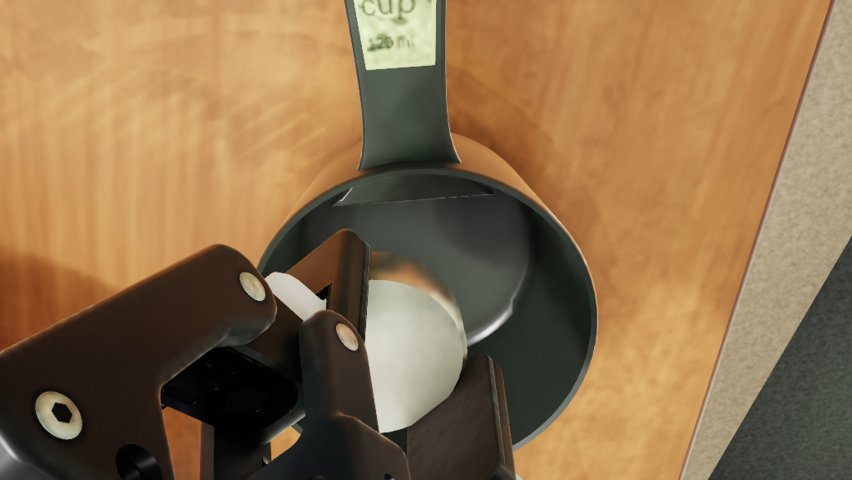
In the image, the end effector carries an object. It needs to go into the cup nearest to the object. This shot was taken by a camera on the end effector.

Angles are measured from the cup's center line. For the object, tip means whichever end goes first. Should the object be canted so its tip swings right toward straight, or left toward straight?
Right
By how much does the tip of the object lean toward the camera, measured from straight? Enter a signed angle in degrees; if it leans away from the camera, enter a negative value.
-7°
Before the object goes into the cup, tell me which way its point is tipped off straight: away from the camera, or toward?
Away
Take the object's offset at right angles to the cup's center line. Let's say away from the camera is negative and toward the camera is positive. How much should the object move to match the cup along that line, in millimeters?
-15.7 mm
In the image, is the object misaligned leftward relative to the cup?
Yes
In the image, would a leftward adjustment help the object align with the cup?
No
